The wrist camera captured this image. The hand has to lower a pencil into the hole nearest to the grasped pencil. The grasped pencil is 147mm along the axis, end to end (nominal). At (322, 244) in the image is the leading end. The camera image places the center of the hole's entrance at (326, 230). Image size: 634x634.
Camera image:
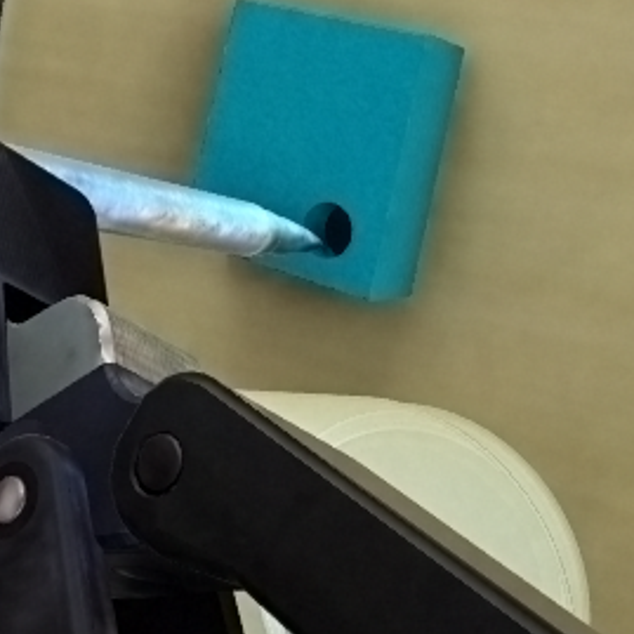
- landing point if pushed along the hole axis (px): (325, 244)
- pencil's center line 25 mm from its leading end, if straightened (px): (262, 244)
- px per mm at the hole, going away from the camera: 4.8
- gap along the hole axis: 1.4 mm
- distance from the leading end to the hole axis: 2.8 mm
